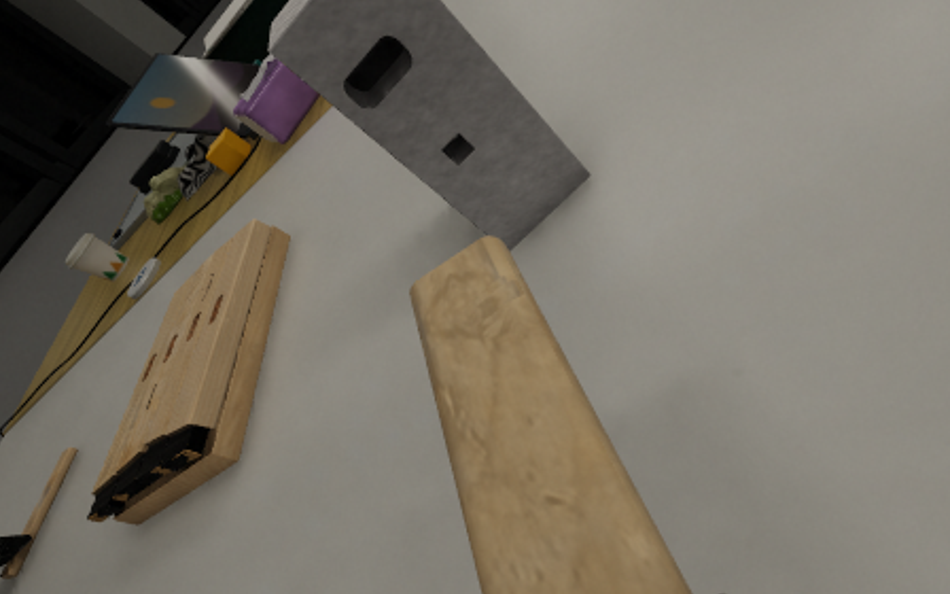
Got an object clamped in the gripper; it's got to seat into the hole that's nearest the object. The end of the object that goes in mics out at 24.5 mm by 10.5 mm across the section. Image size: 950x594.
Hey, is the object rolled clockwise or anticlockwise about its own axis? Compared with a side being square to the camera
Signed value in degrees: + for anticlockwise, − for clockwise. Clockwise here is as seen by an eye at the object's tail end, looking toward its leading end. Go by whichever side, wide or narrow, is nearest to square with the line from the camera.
16
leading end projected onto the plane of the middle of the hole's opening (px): [384, 90]
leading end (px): [459, 273]
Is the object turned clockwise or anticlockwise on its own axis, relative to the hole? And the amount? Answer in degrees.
12 degrees clockwise
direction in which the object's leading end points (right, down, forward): [-0.27, -0.60, 0.75]
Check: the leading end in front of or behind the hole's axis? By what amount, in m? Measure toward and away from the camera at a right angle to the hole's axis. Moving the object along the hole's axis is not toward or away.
0.0067 m behind
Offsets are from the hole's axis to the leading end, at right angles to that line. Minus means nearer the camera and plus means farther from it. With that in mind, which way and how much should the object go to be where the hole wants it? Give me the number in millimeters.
-6.7 mm
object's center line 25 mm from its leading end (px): [486, 343]
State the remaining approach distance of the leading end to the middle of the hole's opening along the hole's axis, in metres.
Can't tell exactly at this size: about 0.1120 to 0.1380 m. A closer look would settle it.
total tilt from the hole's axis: 1 degree
